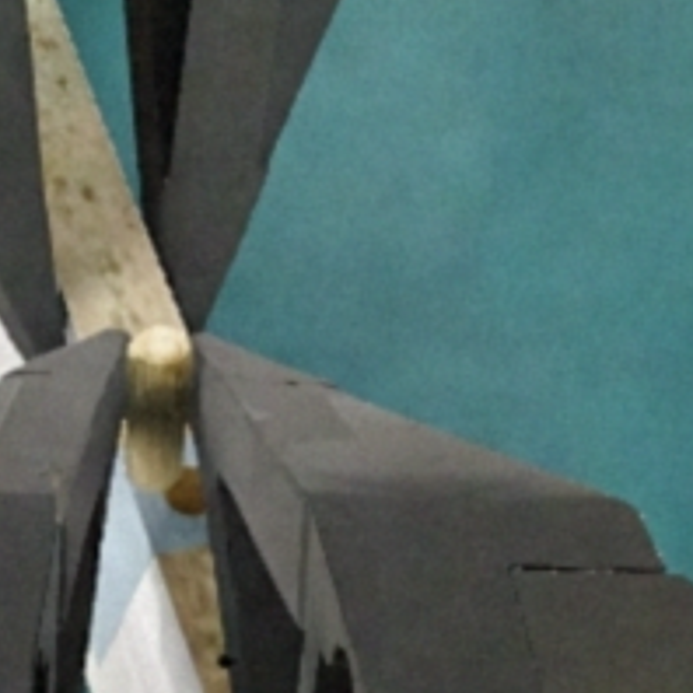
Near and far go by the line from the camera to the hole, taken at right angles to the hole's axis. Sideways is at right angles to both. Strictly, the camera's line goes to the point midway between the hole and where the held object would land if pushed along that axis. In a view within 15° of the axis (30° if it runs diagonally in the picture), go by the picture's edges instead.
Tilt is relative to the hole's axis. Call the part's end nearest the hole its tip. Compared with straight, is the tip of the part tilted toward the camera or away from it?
The tip is tilted 5° toward the camera.
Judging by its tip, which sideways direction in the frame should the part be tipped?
Left
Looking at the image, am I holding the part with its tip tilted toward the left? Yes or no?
No
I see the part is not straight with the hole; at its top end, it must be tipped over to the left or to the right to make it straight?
It must be tipped to the right.
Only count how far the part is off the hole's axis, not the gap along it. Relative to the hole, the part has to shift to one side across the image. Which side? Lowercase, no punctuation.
right
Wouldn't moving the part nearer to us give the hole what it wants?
No
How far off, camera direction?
4 mm too close to the camera.
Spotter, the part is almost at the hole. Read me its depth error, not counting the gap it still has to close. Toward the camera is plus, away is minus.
+4 mm
